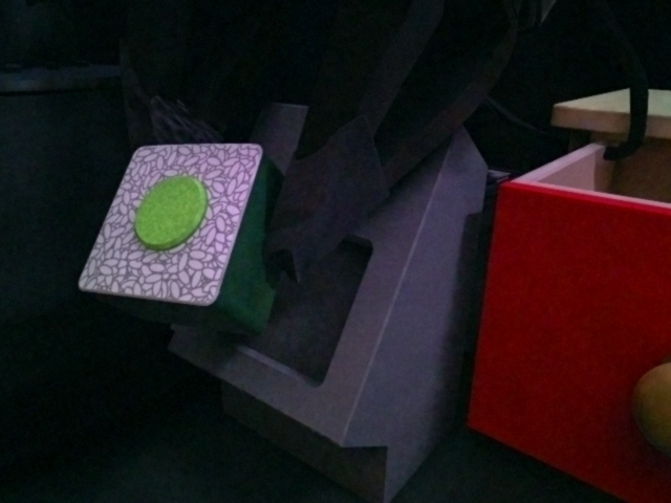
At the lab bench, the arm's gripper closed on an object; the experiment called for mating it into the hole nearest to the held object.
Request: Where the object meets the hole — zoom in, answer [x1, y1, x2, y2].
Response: [80, 90, 490, 500]
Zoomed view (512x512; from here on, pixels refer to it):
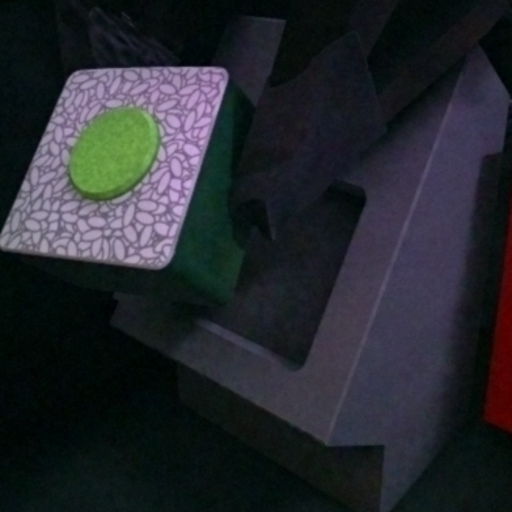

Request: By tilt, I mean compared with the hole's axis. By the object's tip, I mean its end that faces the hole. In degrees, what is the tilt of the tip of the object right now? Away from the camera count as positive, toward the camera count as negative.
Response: +6°

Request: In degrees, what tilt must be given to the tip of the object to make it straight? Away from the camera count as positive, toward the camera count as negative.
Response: -6°

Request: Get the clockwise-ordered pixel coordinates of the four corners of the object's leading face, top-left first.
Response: [133, 124], [281, 126], [231, 310], [72, 286]

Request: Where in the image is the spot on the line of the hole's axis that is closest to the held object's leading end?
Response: [191, 222]

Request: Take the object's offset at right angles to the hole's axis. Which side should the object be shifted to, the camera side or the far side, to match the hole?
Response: The camera side, 5.4 mm.

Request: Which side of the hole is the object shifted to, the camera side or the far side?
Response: The far side, 5.4 mm.

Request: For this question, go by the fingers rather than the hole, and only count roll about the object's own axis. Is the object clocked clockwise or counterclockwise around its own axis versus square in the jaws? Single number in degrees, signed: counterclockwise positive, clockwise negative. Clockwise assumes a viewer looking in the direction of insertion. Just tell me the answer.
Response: 16

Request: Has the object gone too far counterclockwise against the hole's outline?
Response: Yes

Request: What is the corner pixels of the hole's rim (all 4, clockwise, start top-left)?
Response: [232, 149], [371, 187], [300, 376], [167, 309]

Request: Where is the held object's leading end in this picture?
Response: [176, 207]

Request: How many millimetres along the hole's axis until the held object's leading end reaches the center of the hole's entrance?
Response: 25.0 mm

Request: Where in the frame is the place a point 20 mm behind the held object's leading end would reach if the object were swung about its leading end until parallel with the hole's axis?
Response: [100, 174]

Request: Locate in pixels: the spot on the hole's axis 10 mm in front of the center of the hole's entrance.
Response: [236, 241]

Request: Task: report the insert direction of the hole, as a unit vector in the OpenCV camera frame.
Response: [0.49, 0.29, 0.82]

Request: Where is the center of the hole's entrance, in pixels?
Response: [263, 252]

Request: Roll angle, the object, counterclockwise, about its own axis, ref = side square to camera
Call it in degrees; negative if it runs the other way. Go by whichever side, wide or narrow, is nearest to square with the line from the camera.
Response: 27

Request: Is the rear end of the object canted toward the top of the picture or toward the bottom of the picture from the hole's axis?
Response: Up

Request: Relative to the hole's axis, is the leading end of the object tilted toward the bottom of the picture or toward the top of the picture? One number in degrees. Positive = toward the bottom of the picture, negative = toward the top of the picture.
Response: 10

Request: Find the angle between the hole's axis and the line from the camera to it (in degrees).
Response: 37°
